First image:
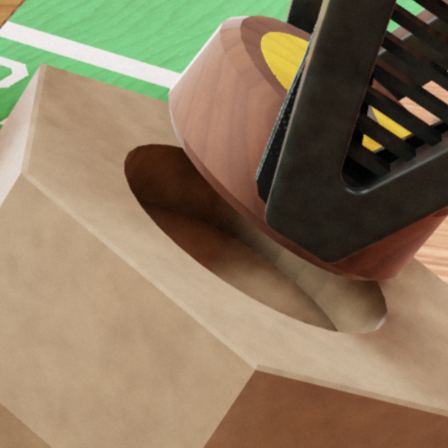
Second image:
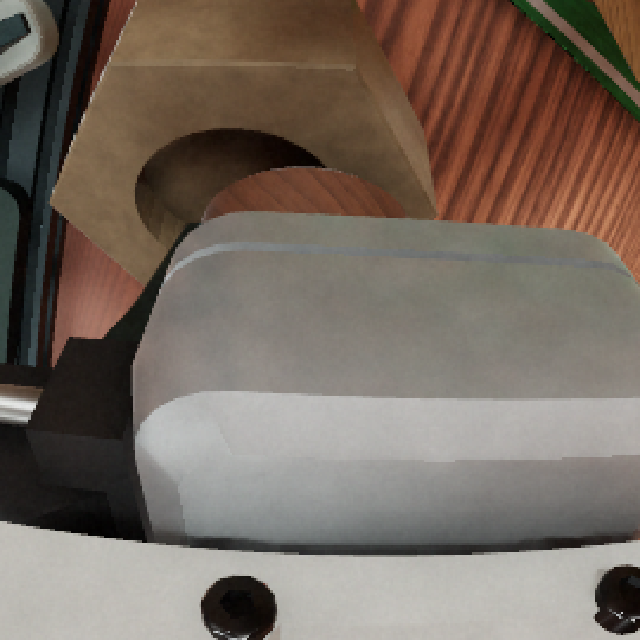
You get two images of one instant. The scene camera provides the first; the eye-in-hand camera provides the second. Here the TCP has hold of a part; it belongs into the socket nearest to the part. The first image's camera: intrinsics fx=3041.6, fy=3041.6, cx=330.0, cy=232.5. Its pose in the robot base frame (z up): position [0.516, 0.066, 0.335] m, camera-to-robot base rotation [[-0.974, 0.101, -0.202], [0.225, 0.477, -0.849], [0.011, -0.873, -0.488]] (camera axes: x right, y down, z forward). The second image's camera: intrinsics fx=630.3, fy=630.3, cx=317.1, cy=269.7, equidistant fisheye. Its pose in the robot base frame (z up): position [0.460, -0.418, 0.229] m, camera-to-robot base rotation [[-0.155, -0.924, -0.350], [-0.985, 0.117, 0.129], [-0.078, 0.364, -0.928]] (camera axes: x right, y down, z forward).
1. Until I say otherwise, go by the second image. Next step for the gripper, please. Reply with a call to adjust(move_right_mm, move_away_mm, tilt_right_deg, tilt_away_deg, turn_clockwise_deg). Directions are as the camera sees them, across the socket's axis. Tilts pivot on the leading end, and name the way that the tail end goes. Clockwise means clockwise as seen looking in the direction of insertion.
adjust(-17.6, -1.5, 1, -6, 0)
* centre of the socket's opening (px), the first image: (257, 236)
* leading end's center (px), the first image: (278, 188)
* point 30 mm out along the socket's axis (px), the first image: (348, 97)
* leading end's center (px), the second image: (306, 227)
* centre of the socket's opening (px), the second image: (237, 209)
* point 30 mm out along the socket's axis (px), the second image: (226, 308)
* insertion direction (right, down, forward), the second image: [0.01, -0.80, 0.61]
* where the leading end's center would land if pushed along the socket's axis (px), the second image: (307, 217)
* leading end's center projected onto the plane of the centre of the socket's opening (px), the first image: (268, 203)
